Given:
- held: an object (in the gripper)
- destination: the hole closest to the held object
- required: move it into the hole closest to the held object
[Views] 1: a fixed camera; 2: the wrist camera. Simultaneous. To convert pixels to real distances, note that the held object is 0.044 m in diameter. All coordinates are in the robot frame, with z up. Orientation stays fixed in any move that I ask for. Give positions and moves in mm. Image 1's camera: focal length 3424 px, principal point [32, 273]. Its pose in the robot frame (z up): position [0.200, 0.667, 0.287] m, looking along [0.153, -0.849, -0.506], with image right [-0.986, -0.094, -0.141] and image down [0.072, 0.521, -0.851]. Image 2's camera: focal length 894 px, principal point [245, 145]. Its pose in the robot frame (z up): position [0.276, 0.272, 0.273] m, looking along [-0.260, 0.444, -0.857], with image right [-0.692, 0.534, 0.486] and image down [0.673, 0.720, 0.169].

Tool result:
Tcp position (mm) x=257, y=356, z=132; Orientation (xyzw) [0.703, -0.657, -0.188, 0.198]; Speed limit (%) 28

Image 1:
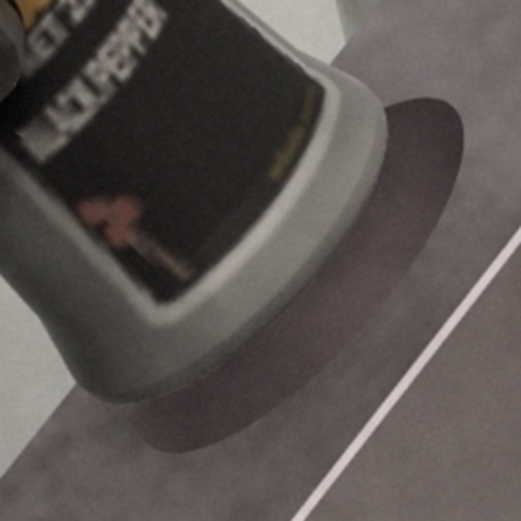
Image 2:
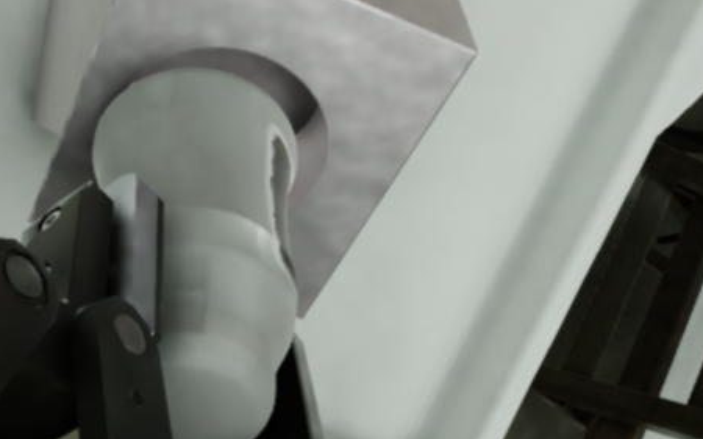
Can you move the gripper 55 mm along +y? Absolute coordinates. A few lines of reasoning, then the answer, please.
Now at x=257, y=356, z=132
Move by x=0, y=55, z=0
x: 257 + 0 = 257
y: 356 + 55 = 411
z: 132 + 0 = 132
Answer: x=257, y=411, z=132
